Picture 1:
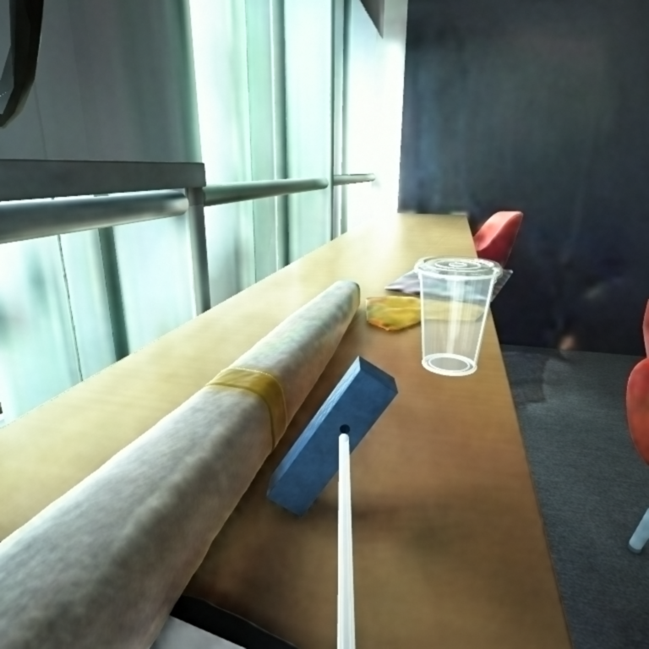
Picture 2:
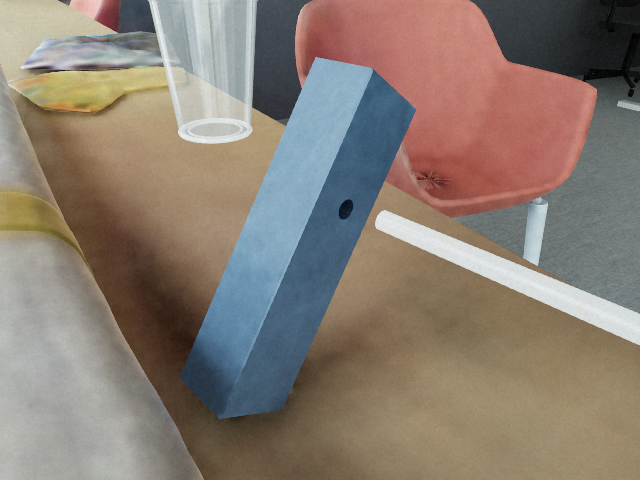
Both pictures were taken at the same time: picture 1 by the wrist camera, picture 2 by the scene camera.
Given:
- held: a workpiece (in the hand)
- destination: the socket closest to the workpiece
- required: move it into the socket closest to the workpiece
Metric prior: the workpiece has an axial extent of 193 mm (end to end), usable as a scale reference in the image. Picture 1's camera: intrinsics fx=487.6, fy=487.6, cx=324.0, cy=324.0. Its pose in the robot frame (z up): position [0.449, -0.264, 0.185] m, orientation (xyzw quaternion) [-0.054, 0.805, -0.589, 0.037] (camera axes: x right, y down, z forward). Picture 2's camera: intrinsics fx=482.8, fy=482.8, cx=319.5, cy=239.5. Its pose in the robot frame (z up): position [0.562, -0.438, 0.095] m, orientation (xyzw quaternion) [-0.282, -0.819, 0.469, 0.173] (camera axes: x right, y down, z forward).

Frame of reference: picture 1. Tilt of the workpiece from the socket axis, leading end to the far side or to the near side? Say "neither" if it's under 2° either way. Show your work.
Leading end at [343, 438]
50 mm back along its center line: [344, 488]
If it were straight, that would be at [345, 490]
The difference has a component of 1.4 px to the near side
At about 1.69 px/mm, that's 1.4 / 1.69 = 0.8 mm
Its tail end leans asin(0.8 / 50) = 1° that way, so its leading end points to the far side
Final answer: neither
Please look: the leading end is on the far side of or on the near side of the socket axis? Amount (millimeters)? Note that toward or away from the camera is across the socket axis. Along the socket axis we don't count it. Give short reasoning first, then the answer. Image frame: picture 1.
Picture 1: leading end at [343, 438], socket at [344, 429]
Picture 2: leading end at [381, 220], socket at [346, 209]
Let g be the gap along the axis, d the offset away from picture 1's camera, and s the offset to the right in picture 1
s ≈ -0.7 mm
In picture 1 it looks 5.2 mm out along the axis: 0.5 g + 0.87 d = 5.2
In picture 2 it looks 10.6 mm out along the axis: 0.81 g + 0.35 d + 0.48 s = 10.6
Solving: g = 14.5 mm, d = -2.4 mm
Final answer: near side, 2.4 mm
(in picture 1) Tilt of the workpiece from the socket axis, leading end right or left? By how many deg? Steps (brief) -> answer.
Leading end at [343, 438]
50 mm back along its center line: [344, 488]
If it were straight, that would be at [345, 490]
The difference has a component of 0.6 px left
At about 1.99 px/mm, that's 0.6 / 1.99 = 0.3 mm
Its tail end leans asin(0.3 / 50) = 0° that way
Final answer: 0°
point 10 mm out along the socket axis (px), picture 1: [345, 437]
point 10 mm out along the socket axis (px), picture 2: [370, 220]
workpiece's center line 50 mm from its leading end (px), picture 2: [556, 294]
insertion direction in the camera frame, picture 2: [-0.70, -0.37, 0.61]
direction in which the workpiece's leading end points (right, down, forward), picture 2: [-0.70, -0.36, 0.62]
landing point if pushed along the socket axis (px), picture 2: [344, 203]
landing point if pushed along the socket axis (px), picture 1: [343, 425]
